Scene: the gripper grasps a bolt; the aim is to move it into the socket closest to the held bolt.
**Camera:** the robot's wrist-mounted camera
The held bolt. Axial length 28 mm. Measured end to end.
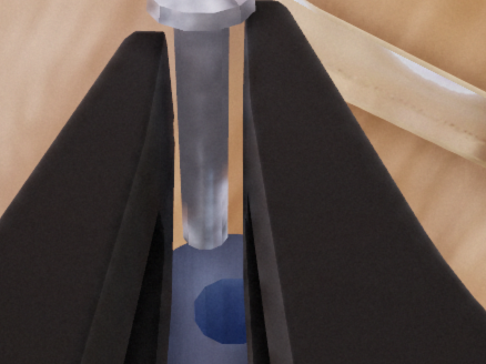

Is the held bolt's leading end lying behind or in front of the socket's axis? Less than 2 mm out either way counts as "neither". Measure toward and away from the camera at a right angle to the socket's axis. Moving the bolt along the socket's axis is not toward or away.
neither
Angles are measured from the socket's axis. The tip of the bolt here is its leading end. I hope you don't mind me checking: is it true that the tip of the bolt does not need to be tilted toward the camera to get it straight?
Yes
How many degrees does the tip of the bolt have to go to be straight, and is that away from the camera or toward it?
5°, away from the camera
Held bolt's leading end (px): (205, 233)
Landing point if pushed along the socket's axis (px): (207, 309)
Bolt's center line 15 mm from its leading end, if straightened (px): (201, 119)
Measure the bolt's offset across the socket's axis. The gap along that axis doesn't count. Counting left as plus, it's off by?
2.8 mm
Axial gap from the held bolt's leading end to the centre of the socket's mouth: 13.1 mm
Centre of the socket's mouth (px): (232, 310)
